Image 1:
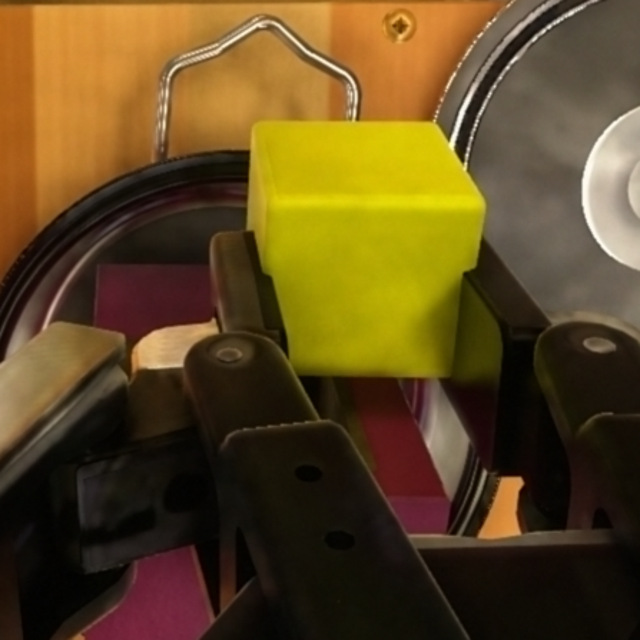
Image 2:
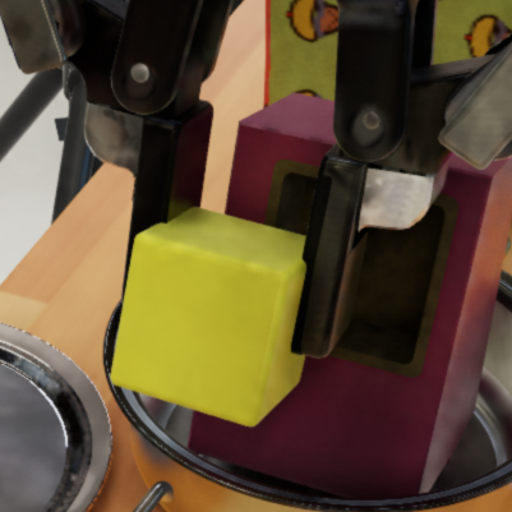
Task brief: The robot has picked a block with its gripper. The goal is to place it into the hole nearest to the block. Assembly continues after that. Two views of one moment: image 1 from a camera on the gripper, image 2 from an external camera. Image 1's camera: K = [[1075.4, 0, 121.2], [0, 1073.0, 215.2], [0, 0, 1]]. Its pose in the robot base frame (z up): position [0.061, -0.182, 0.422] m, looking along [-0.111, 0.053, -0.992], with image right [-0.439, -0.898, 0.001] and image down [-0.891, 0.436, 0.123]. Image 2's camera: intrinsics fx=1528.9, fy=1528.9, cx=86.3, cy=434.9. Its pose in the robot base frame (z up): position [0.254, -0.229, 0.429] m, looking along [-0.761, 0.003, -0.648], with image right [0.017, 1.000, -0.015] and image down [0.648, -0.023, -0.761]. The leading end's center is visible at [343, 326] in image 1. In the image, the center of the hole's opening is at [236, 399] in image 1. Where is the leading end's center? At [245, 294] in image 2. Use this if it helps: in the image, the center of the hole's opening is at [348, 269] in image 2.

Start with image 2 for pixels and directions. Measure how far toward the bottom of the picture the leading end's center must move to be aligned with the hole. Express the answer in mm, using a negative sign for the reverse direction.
-4.9
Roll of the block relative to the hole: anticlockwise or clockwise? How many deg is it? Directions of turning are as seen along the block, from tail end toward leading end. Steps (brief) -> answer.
Across its leading end, its midline runs from [175, 275] to [316, 314]
Matched to the hole, that would run from [175, 277] to [316, 313]
So it's rolled about 2° clockwise
=> 2 degrees clockwise
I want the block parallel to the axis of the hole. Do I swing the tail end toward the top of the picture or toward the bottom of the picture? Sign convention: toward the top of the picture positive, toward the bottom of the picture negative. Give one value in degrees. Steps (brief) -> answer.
Leading end at [245, 294]
20 mm back along its center line: [211, 319]
If it were straight, that would be at [209, 324]
The difference has a component of 4.7 px toward the top of the picture
At about 5.21 px/mm, that's 4.7 / 5.21 = 0.9 mm
Its tail end leans asin(0.9 / 20) = 3° that way, so its leading end points toward the bottom of the picture
=> -3
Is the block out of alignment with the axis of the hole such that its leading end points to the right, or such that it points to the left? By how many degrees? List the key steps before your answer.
Leading end at [245, 294]
20 mm back along its center line: [211, 319]
If it were straight, that would be at [209, 324]
The difference has a component of 1.8 px to the right
At about 5.19 px/mm, that's 1.8 / 5.19 = 0.3 mm
Its tail end leans asin(0.3 / 20) = 1° that way, so its leading end points to the left
=> 1 degree left
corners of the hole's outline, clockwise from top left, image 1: [132, 345], [322, 347], [360, 464], [133, 462]
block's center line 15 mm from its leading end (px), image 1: [351, 241]
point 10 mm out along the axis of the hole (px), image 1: [239, 343]
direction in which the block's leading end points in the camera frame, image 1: [0.01, 0.90, 0.45]
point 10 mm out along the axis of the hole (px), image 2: [333, 282]
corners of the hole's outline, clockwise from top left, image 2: [284, 170], [446, 207], [411, 366], [257, 325]
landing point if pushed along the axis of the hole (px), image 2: [260, 282]
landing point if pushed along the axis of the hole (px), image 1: [338, 376]
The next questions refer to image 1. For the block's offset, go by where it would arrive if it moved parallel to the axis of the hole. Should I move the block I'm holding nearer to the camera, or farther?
I should move it nearer.
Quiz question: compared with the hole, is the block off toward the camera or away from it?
Away from it
